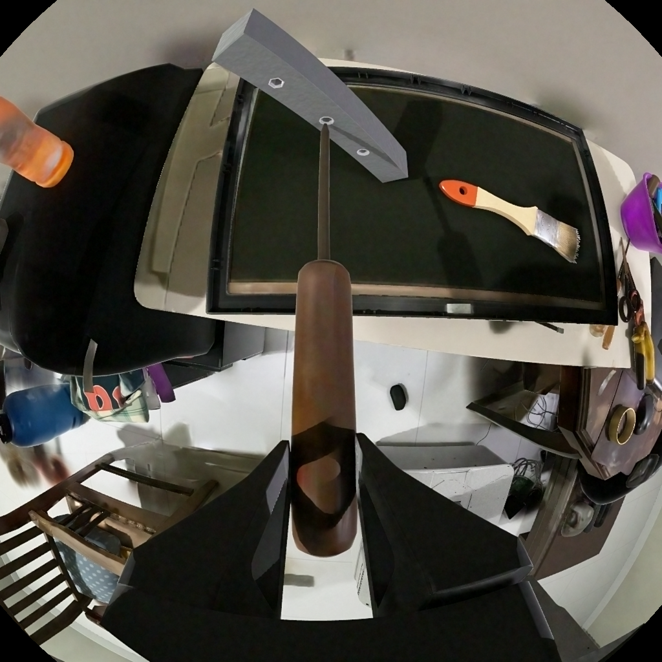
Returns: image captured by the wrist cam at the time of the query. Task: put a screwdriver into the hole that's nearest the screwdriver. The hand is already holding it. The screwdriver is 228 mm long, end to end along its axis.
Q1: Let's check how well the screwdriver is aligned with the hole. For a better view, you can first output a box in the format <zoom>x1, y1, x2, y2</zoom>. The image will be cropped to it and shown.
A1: <zoom>270, 80, 370, 180</zoom>
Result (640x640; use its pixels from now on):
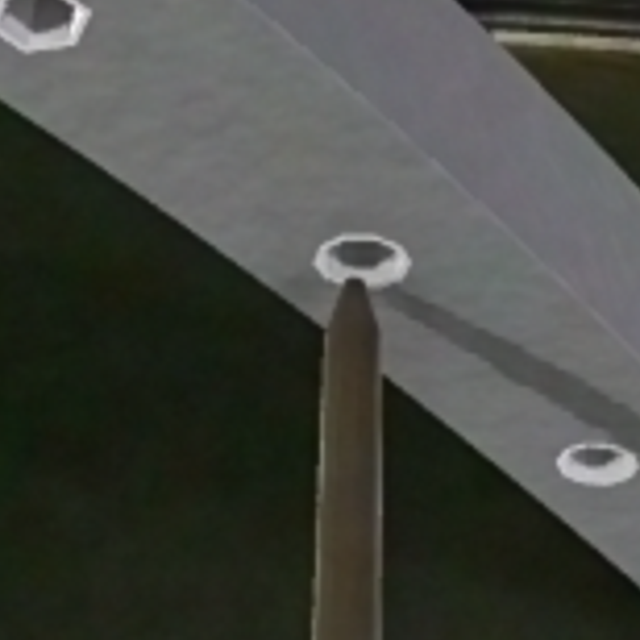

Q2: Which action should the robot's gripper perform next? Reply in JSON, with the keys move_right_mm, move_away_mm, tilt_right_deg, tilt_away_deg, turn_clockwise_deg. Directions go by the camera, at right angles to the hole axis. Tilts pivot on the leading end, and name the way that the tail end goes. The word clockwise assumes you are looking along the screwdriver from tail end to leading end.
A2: {"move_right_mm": 0.7, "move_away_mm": -1.5, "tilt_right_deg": -1, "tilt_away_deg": 15, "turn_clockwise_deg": 0}

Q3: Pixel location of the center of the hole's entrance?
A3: [362, 262]

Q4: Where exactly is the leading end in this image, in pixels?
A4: [353, 285]

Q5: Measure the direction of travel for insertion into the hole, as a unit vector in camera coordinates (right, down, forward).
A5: [0.02, -1.00, 0.00]

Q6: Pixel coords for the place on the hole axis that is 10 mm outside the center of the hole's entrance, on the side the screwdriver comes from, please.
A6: [359, 335]

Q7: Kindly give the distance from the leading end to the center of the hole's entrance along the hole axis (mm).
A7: 2.0

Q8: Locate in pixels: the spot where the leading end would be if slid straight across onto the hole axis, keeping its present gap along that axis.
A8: [361, 276]

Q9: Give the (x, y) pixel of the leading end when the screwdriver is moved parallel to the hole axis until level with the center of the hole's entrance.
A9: [354, 271]
